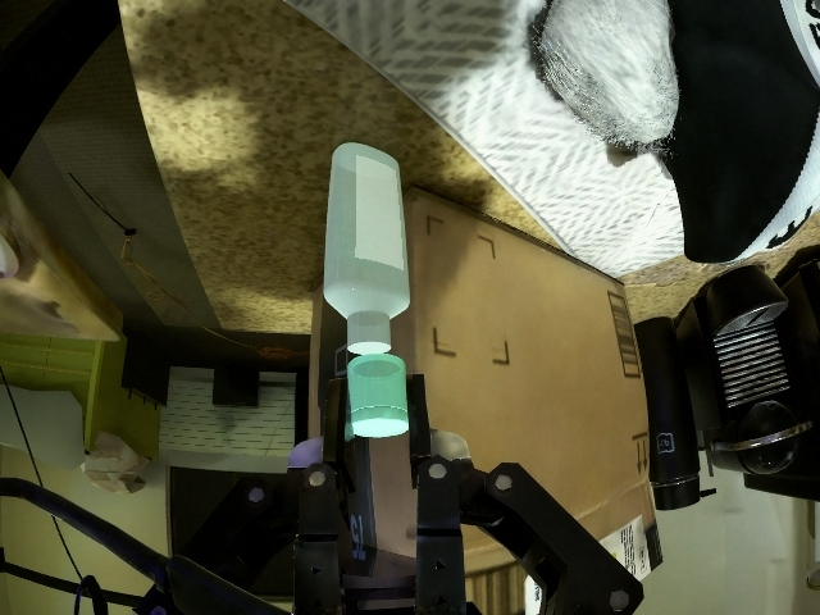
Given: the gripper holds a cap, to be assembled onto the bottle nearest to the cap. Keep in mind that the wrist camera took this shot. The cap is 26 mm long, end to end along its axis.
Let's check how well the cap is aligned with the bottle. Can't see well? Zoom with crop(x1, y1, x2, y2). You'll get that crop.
crop(290, 320, 430, 460)
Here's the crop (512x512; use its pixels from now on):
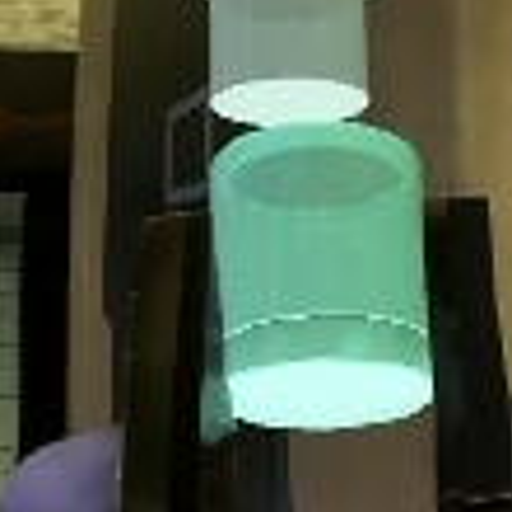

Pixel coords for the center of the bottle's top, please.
[290, 103]

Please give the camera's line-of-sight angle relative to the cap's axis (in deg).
64°

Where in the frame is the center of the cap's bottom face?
[315, 168]

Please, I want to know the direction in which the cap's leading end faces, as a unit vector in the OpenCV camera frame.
[-0.08, -0.82, 0.57]

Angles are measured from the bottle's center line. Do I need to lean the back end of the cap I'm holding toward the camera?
No.

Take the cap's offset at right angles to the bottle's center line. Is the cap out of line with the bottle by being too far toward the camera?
Yes

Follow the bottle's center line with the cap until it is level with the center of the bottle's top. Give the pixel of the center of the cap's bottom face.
[312, 93]
